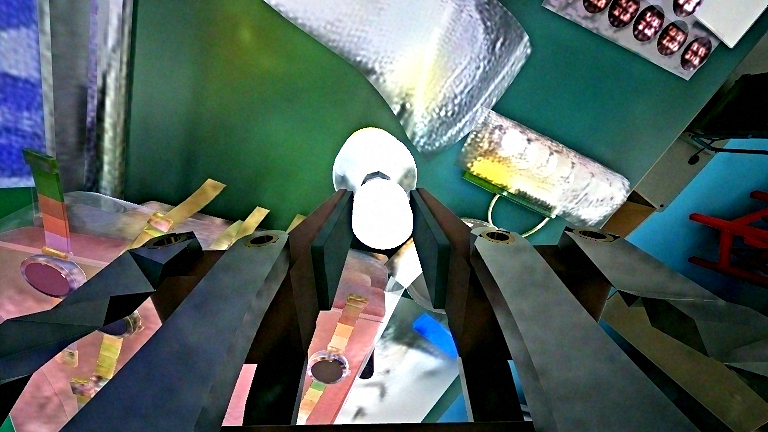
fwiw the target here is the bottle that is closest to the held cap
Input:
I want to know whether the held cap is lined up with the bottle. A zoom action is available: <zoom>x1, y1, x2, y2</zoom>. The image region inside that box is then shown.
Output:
<zoom>350, 140, 460, 250</zoom>
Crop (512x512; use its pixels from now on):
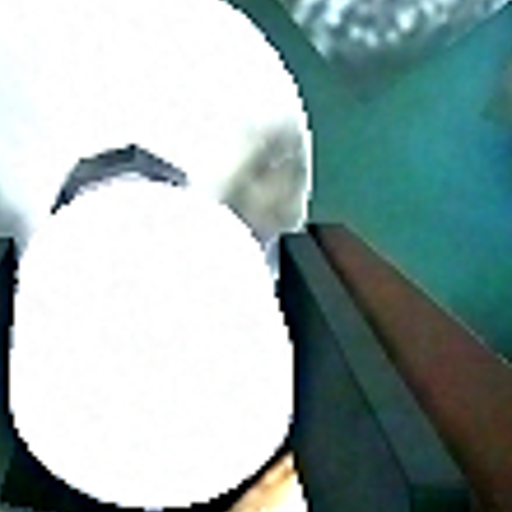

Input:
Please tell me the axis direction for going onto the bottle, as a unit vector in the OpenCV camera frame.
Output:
[-0.02, -0.35, 0.94]

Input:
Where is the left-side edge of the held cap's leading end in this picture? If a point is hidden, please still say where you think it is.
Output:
(14, 302)

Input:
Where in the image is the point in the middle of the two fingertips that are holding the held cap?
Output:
(149, 326)

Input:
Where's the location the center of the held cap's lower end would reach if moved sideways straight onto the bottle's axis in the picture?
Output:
(123, 324)

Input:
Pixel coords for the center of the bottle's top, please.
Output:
(125, 243)

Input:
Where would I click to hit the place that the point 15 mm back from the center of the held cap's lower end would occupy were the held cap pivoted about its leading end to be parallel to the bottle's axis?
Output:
(144, 348)

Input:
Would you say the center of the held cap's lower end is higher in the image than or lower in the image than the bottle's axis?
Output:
higher

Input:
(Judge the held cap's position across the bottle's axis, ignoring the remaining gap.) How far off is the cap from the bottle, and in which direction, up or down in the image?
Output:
2.7 mm up

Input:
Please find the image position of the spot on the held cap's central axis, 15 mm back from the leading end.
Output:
(144, 377)

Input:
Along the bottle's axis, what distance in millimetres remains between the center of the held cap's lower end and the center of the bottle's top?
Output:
Hard to tell from nearly end-on: roughly 23 to 39 mm. A look from the side would settle it.

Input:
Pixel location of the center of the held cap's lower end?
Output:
(143, 301)

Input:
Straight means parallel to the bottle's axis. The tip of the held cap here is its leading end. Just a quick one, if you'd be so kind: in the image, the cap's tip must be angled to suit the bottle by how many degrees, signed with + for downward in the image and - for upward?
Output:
+12°

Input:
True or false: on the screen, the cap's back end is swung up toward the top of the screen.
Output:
False

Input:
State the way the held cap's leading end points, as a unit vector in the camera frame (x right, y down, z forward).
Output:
[-0.02, -0.54, 0.84]

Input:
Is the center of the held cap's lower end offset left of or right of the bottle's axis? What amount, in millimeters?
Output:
right, 2.2 mm

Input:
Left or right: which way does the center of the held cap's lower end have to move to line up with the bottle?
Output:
left
